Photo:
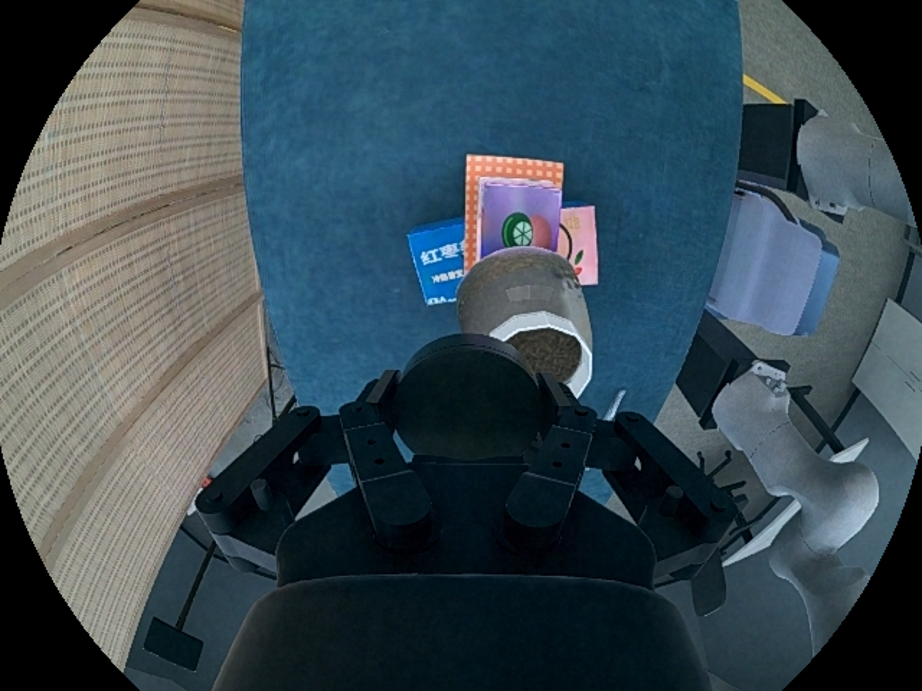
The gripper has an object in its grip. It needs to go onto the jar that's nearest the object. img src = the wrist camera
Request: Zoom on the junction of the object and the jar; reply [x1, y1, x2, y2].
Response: [210, 130, 650, 570]
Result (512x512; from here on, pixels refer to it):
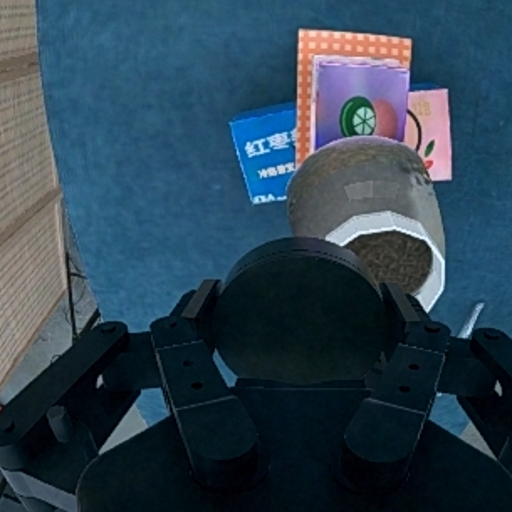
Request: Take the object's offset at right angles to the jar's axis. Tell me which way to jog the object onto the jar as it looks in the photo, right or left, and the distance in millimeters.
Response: Right, 34.8 millimeters
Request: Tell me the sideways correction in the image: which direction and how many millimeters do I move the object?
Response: Right, 34.8 mm
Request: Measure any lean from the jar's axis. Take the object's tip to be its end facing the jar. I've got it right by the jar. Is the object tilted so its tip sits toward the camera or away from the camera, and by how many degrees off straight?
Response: Tip away from the camera, 8°
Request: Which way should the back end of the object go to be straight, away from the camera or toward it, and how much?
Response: Away from the camera, 8 degrees.
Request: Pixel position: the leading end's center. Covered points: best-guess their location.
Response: (300, 311)
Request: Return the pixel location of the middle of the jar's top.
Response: (381, 285)
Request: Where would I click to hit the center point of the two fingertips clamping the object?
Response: (300, 303)
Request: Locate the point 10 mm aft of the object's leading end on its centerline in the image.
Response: (299, 326)
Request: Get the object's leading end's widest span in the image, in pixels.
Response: 162
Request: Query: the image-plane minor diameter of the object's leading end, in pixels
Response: 135
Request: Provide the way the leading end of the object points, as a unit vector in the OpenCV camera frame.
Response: [0.03, -0.40, 0.92]
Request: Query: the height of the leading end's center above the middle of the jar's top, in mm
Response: 14.6
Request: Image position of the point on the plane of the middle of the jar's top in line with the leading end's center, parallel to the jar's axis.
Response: (300, 289)
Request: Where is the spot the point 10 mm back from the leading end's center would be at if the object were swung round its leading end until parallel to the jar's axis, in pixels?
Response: (299, 329)
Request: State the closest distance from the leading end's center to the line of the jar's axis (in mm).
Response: 35.0
